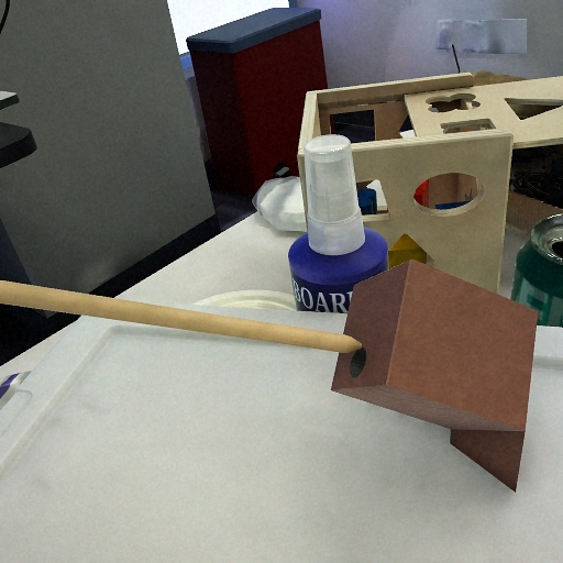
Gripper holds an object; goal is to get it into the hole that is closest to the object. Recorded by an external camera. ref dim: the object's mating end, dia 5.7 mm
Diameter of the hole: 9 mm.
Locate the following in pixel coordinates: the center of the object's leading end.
(360, 346)

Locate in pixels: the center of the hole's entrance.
(358, 362)

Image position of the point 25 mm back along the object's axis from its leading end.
(285, 334)

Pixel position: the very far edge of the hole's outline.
(352, 360)

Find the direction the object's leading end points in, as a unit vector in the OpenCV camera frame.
[0.94, 0.17, 0.30]

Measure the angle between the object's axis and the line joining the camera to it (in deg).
63.7

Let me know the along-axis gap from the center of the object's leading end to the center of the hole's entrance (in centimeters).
0.1

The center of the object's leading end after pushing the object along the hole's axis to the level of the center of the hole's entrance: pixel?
(364, 347)

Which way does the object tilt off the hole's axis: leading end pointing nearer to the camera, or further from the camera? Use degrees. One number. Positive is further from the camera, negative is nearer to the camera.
+0.9

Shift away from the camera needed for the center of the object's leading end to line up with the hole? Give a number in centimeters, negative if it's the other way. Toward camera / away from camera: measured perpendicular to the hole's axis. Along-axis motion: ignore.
+0.1

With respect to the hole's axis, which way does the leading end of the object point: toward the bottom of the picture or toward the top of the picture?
up

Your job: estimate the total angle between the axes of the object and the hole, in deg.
9.8
